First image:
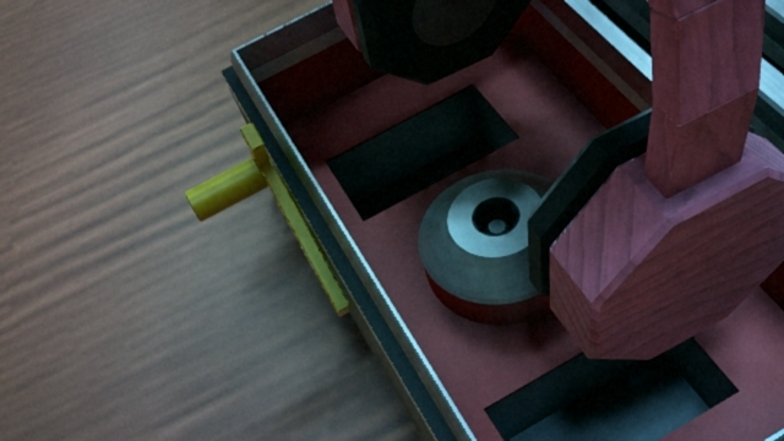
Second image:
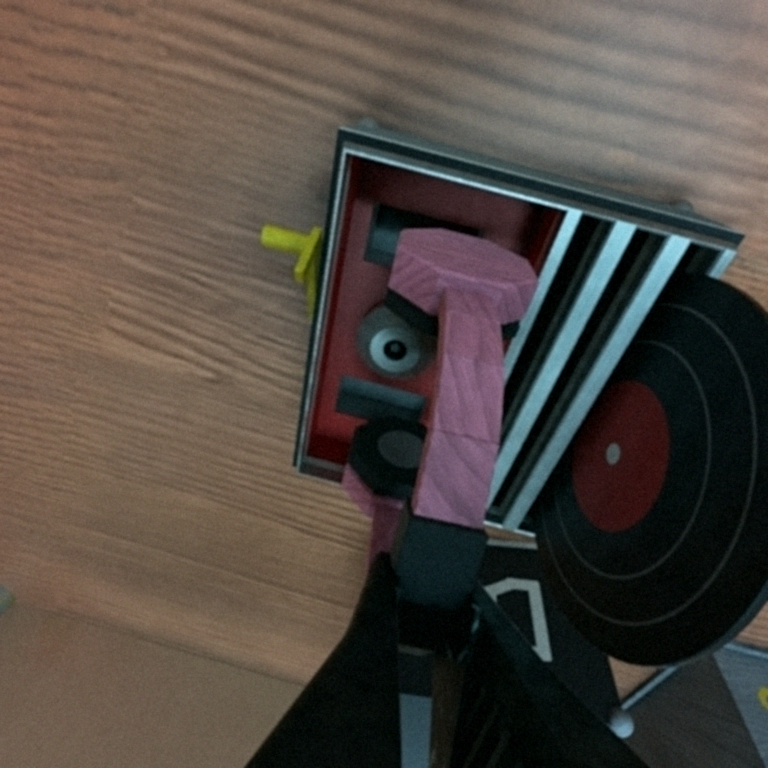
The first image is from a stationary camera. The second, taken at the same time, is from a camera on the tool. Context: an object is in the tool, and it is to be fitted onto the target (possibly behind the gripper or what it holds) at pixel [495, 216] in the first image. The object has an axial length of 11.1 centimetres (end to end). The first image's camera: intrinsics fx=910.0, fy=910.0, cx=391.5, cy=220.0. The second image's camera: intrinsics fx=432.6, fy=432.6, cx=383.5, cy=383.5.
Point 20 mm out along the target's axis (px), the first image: [485, 160]

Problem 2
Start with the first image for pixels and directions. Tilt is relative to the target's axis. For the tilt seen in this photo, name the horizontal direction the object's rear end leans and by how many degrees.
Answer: Right, 3°

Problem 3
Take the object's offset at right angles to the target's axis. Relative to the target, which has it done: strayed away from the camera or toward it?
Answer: away
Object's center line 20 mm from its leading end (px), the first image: [532, 95]
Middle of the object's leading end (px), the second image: [423, 359]
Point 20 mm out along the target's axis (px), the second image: [388, 373]
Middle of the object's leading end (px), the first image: [533, 158]
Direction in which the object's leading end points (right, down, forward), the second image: [0.09, -0.56, 0.82]
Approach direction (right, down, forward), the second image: [0.15, -0.53, 0.84]

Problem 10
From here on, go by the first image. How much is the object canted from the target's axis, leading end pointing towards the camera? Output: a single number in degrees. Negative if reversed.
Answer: 0
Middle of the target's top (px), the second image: [394, 350]
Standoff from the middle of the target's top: 7.7 mm
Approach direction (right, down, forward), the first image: [0.20, 0.58, 0.79]
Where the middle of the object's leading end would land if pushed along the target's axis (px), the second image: [425, 351]
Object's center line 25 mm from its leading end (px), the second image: [422, 393]
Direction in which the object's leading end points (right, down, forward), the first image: [0.14, 0.59, 0.79]
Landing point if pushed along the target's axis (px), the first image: [536, 179]

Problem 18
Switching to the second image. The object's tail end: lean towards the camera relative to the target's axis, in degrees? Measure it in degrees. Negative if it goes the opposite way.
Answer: -1
